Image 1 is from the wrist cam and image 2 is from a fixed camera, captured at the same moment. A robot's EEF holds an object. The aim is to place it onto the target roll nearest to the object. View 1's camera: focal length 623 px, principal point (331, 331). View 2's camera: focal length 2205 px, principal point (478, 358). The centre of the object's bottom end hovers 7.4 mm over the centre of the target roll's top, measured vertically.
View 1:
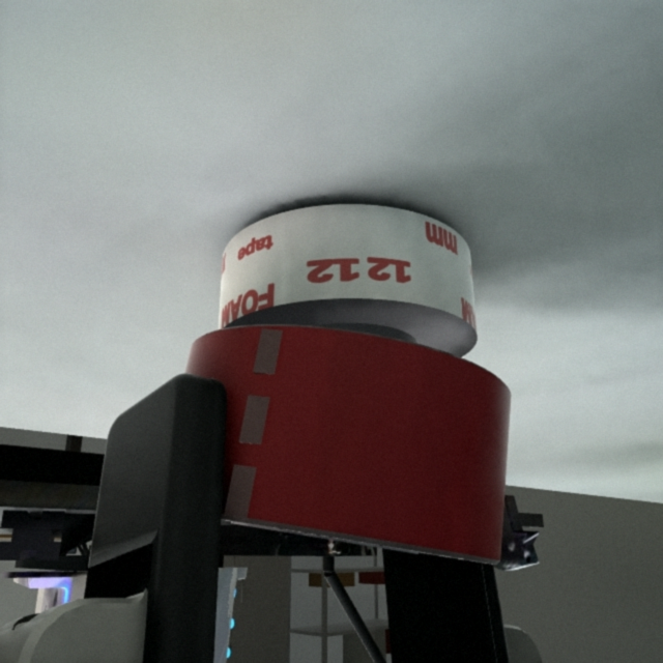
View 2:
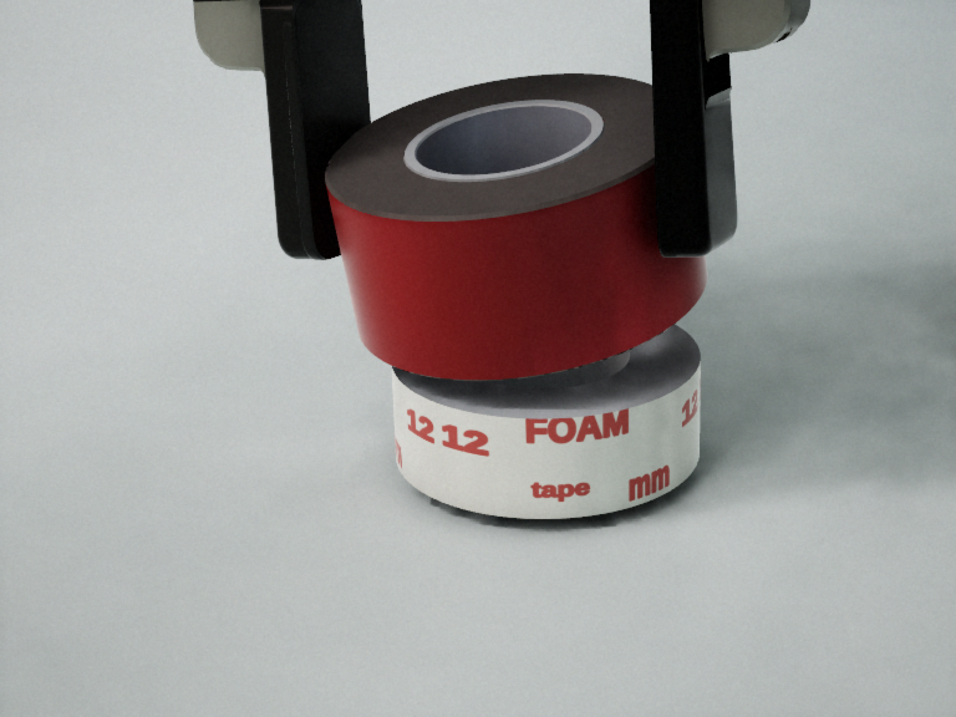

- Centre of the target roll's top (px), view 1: (347, 346)
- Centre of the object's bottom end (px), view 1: (347, 379)
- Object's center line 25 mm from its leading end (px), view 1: (323, 534)
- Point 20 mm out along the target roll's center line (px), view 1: (348, 459)
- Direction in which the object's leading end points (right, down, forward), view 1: [0.15, -0.94, 0.31]
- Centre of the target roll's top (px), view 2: (545, 355)
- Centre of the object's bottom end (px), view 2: (530, 296)
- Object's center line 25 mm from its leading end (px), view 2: (502, 142)
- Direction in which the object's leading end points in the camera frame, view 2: [0.17, 0.88, 0.44]
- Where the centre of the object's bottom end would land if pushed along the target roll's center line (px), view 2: (531, 342)
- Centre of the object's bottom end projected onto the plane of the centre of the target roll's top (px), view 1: (347, 337)

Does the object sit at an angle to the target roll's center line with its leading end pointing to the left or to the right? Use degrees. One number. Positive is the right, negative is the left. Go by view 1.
9.1

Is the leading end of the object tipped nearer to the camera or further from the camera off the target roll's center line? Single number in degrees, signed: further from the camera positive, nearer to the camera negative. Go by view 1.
-0.5

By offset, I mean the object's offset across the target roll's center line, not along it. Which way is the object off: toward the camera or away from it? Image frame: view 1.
Toward the camera, 5.4 mm.

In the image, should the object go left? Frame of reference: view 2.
No
